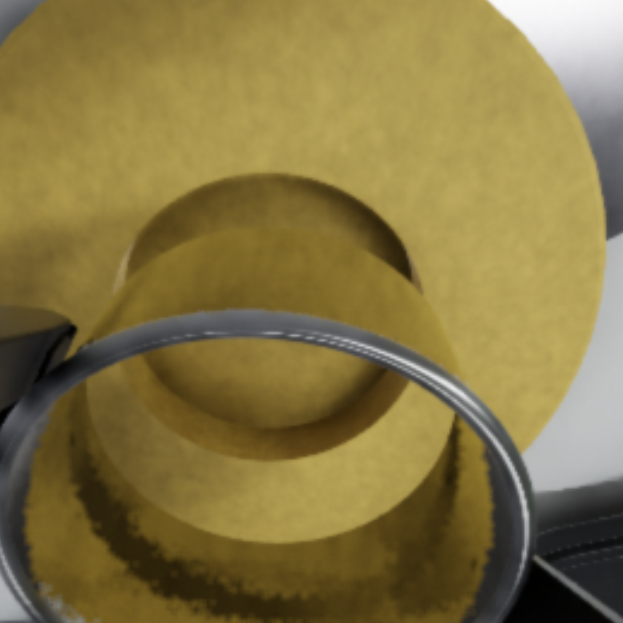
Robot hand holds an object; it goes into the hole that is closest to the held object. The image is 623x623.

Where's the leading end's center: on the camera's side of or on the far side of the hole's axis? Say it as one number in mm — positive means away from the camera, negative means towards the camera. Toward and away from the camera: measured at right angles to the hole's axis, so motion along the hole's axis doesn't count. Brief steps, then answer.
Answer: Leading end at [269, 412], hole at [267, 337]
Gap along the axis ≈ 27.6 mm
Pushed straight in, it lands at [270, 341]
Its miss has a component of 4.1 px away from the camera
Scale that way ≈ 4.23 px/mm
Offset = 4.1 / 4.23 = 1.0 mm
Answer: 1.0
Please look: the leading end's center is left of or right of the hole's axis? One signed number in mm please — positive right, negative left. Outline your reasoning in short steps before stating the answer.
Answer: Leading end at [269, 412], hole at [267, 337]
Gap along the axis ≈ 27.6 mm
Pushed straight in, it lands at [270, 341]
Its miss has a component of 3.0 px right
Scale that way ≈ 4.69 px/mm
Offset = 3.0 / 4.69 = 0.6 mm
Answer: 0.6
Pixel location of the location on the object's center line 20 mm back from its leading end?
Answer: [262, 486]
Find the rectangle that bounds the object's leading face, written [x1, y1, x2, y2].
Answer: [84, 228, 459, 543]
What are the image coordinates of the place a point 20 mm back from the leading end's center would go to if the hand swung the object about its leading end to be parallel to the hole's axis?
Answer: [267, 485]
